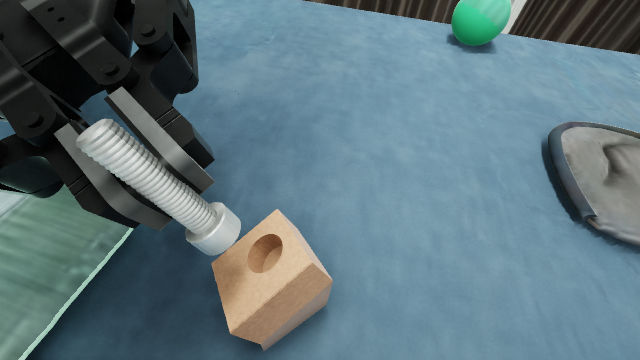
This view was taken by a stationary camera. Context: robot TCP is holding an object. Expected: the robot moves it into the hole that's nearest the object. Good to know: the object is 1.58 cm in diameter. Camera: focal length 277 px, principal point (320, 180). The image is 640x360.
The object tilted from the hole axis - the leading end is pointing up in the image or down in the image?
Down
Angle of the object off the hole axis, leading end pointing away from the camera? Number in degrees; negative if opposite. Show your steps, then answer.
If it were straight, the object would be seen about 53° from end-on
It's seen about 52° from end-on
Its back end leans 53 - 52 = 1° toward the camera, so its leading end points away from the camera
Final answer: 1
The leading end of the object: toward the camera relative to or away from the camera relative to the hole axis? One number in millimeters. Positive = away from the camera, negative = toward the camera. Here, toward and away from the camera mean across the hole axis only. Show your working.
Leading end at (223, 235), hole at (264, 252)
Gap along the axis ≈ 20.8 mm
Pushed straight in, it lands at (257, 259)
Its miss has a component of 1.6 px away from the camera
Scale that way ≈ 1.75 px/mm
Offset = 1.6 / 1.75 = 0.9 mm
Final answer: 0.9
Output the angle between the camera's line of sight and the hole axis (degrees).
45°
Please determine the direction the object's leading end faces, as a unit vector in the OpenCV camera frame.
[0.39, 0.64, 0.67]
